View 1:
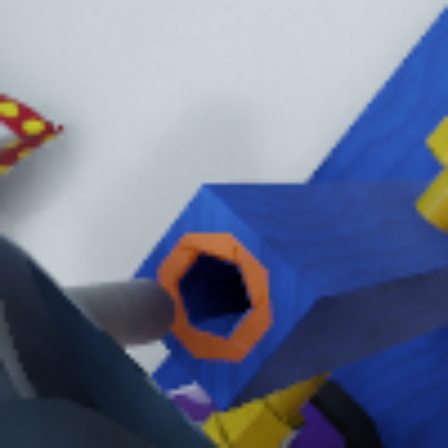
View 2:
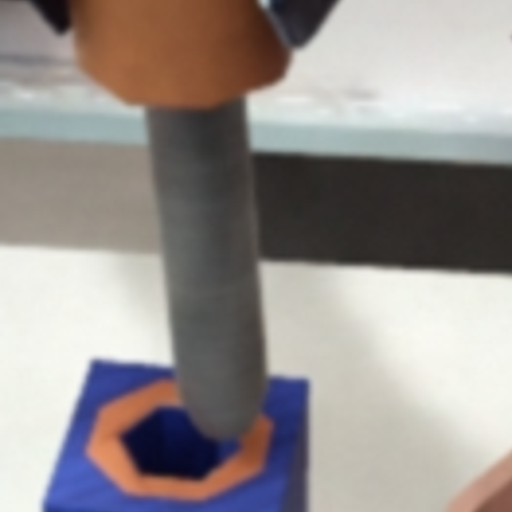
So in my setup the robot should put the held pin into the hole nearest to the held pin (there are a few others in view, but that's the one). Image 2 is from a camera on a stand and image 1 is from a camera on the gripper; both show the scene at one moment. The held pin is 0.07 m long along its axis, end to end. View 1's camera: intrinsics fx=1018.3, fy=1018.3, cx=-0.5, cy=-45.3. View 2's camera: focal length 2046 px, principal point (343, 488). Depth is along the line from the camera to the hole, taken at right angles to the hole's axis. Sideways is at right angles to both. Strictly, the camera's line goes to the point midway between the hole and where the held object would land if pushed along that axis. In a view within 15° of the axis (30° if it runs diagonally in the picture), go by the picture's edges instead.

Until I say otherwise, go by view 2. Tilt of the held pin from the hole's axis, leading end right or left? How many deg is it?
right, 3 deg
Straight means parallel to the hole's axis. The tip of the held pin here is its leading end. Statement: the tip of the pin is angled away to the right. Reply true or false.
true
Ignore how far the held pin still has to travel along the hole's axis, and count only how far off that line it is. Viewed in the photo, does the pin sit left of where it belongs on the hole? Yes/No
No
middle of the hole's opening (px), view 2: (180, 438)
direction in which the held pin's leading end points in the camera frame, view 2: [0.04, 0.77, 0.64]
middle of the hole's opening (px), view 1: (212, 295)
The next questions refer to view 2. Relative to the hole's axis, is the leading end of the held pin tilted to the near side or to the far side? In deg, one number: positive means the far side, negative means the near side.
-2
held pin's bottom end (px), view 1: (159, 308)
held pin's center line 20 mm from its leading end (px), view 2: (211, 271)
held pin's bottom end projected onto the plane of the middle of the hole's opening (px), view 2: (227, 464)
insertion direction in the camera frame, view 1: [0.62, 0.16, 0.77]
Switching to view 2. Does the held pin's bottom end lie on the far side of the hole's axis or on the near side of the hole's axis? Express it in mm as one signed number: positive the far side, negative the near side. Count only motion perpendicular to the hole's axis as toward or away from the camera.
-4.7
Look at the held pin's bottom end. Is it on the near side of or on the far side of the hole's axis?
near side
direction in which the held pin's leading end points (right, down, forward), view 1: [0.57, 0.20, 0.79]
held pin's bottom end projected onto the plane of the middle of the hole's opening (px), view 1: (177, 304)
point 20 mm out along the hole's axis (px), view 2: (174, 295)
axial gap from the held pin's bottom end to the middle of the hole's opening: 6.0 mm
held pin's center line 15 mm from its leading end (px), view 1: (115, 315)
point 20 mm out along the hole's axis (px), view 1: (151, 307)
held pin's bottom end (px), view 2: (226, 423)
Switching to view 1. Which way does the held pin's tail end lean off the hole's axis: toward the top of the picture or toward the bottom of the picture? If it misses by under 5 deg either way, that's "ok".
ok
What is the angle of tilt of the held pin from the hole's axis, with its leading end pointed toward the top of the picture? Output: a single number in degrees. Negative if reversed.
-1
